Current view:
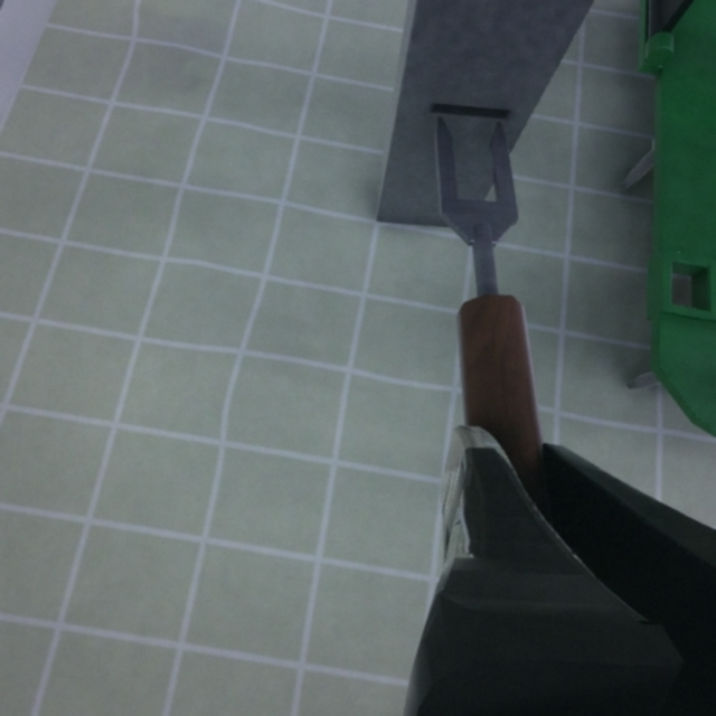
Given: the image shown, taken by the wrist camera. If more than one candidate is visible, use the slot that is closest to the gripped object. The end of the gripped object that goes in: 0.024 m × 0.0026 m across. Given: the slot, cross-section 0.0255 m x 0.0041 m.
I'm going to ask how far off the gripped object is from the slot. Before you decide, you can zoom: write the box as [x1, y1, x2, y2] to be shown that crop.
[280, 0, 660, 380]
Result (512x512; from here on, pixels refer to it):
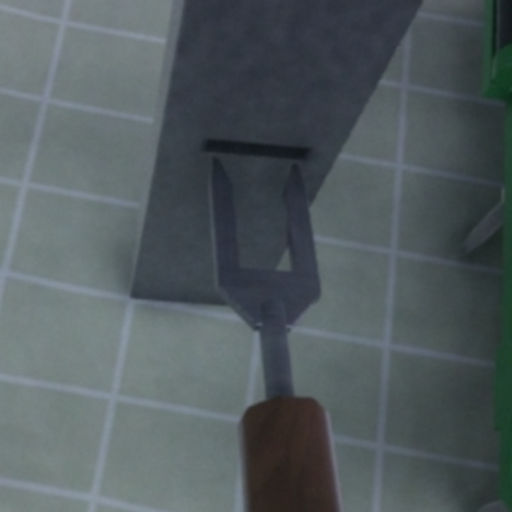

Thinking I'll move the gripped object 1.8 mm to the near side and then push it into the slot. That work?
No. Tilt the gripped object's back end 4.3 degrees left and 9.4 degrees to the far side, pivoting on its leading end. Then make that move, and slide it straight in.

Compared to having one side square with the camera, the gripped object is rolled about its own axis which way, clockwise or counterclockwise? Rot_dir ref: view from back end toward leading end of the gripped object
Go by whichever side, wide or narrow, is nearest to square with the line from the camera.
clockwise
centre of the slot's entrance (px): (256, 149)
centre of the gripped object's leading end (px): (254, 164)
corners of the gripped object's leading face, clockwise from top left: (212, 156), (299, 163), (296, 172), (209, 164)
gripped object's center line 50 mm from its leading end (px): (272, 325)
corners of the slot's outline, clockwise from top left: (207, 139), (309, 148), (303, 159), (204, 151)
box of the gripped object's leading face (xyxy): [209, 156, 299, 172]
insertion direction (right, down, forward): [0.05, -0.97, 0.25]
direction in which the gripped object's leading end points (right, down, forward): [0.01, -0.91, 0.42]
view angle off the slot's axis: 49.4 degrees
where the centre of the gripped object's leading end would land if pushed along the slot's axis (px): (254, 155)
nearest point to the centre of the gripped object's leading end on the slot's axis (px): (256, 158)
